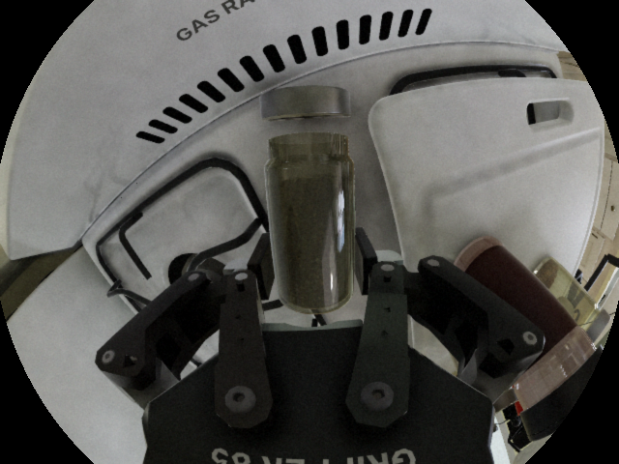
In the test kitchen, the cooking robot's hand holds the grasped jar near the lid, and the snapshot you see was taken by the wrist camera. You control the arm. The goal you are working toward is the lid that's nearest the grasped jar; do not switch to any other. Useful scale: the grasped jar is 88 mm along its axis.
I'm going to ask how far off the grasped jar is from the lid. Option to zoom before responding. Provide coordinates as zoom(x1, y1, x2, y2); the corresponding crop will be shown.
zoom(150, 40, 440, 330)
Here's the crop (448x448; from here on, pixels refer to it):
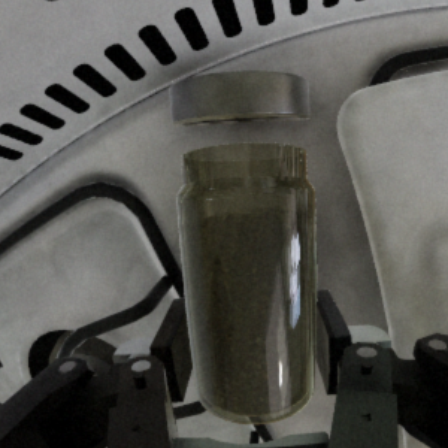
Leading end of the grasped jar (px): [243, 153]
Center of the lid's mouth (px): [240, 120]
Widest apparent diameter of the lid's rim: 125 px
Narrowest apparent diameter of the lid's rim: 5 px
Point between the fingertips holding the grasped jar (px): [252, 314]
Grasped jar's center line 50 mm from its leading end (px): [250, 301]
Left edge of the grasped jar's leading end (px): [181, 157]
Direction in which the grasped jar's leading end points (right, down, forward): [-0.05, -0.96, -0.27]
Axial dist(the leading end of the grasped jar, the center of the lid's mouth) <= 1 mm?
No
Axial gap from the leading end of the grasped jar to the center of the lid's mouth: 0.0111 m
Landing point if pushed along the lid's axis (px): [241, 119]
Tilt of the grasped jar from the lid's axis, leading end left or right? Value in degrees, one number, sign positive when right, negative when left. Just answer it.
0
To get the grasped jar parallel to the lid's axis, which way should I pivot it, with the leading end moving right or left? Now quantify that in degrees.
0°
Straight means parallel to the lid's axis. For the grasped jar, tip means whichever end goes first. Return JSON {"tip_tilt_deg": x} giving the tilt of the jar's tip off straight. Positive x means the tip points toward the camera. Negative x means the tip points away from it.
{"tip_tilt_deg": -12}
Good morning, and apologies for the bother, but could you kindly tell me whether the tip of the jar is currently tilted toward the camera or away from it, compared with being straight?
Away
